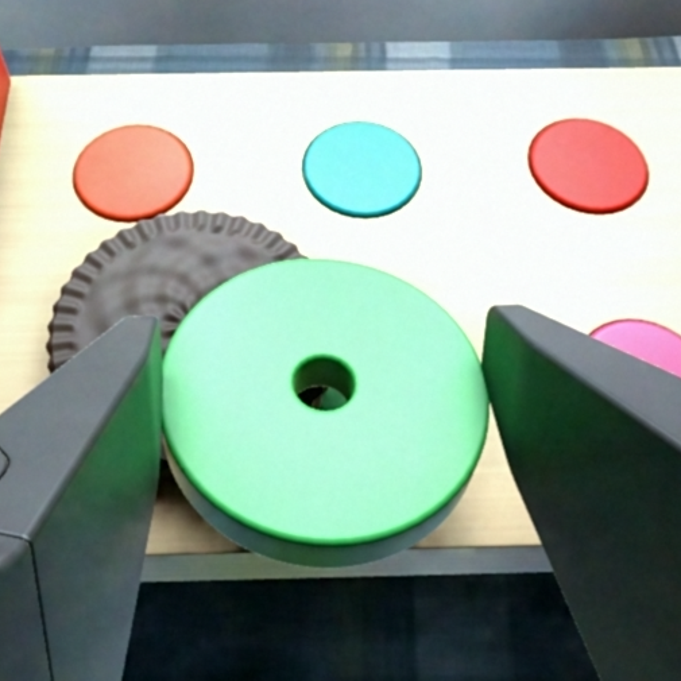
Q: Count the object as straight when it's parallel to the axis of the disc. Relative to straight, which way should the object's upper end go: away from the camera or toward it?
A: Its upper end should go toward the camera.
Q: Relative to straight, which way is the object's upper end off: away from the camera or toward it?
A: Its upper end is off away from the camera.
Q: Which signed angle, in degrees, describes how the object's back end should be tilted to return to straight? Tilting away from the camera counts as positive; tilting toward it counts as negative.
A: -10°
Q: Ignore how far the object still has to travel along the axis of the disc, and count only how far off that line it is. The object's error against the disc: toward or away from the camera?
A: Toward
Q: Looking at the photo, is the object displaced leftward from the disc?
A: No
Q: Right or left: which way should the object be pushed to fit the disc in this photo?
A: It should be pushed to the left.
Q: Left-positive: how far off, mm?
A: -18.0 mm
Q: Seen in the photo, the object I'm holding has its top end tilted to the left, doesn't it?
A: No
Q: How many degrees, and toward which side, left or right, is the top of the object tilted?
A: 2 degrees, right
